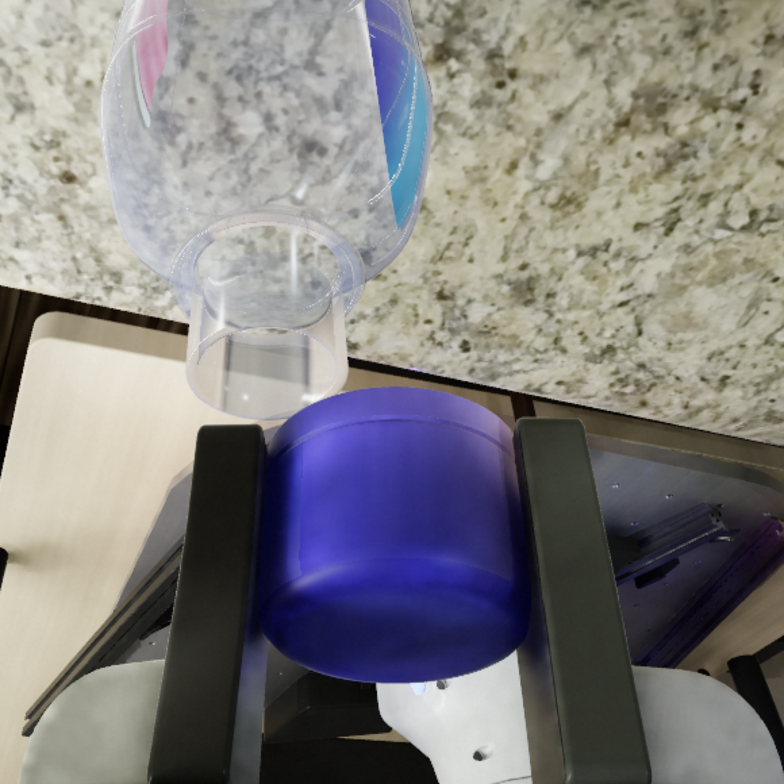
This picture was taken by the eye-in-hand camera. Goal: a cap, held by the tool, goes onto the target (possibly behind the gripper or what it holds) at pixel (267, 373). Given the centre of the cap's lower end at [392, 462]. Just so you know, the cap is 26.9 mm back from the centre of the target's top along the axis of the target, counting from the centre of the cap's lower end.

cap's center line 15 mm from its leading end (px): [395, 579]
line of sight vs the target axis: 52 degrees
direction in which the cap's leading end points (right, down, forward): [0.01, -0.70, 0.72]
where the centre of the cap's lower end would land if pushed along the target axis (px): [376, 299]
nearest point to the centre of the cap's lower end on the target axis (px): [264, 534]
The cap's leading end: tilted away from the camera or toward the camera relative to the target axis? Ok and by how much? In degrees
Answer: 0 degrees
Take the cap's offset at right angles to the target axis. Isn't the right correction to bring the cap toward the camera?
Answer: No
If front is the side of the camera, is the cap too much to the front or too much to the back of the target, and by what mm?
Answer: Too much to the front, 16 mm.
